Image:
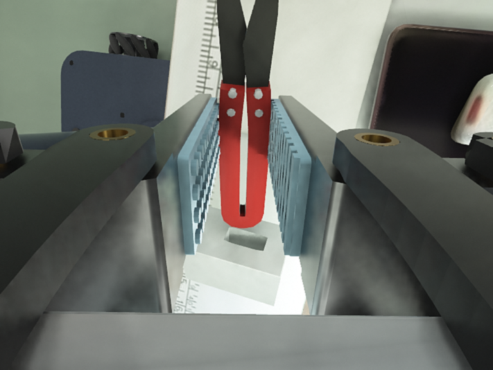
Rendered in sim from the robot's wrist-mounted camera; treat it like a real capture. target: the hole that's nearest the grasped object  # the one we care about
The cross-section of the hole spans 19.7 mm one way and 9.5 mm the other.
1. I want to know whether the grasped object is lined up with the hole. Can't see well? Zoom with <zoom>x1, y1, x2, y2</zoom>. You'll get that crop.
<zoom>160, 60, 360, 260</zoom>
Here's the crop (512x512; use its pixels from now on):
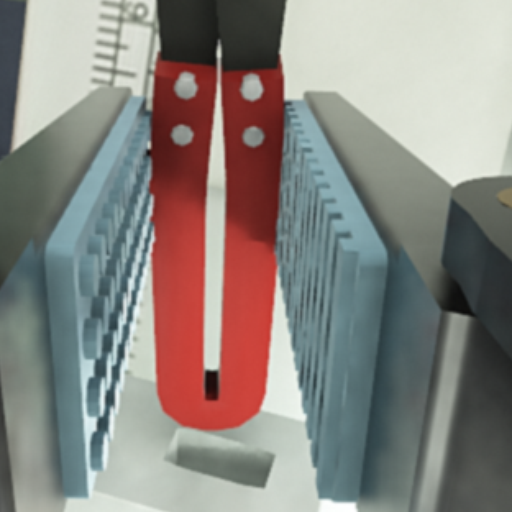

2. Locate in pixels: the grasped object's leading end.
[210, 415]

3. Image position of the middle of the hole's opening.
[219, 457]

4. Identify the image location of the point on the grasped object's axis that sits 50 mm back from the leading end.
[216, 179]

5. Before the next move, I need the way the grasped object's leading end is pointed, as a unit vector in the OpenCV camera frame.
[-0.03, 0.76, 0.65]

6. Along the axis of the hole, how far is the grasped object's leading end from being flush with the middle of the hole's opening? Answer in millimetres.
8 mm

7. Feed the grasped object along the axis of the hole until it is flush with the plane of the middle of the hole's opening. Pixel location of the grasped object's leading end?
[208, 441]

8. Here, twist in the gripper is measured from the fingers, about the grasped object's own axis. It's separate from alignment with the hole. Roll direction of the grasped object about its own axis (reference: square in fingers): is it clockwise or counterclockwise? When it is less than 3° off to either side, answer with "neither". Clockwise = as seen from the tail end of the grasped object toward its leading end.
neither

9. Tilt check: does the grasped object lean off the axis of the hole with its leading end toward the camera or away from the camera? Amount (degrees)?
0°

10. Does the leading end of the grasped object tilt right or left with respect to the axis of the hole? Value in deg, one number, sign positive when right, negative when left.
+2

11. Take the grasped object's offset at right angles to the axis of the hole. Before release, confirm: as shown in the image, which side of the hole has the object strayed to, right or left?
Left

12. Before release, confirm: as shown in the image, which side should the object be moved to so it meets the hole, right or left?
Right

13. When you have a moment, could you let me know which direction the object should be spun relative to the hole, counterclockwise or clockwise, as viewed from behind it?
Clockwise

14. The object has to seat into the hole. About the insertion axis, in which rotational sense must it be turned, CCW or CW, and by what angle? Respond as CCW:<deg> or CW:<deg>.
CW:17

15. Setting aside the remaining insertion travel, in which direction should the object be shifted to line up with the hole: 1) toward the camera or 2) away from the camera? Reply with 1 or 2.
1
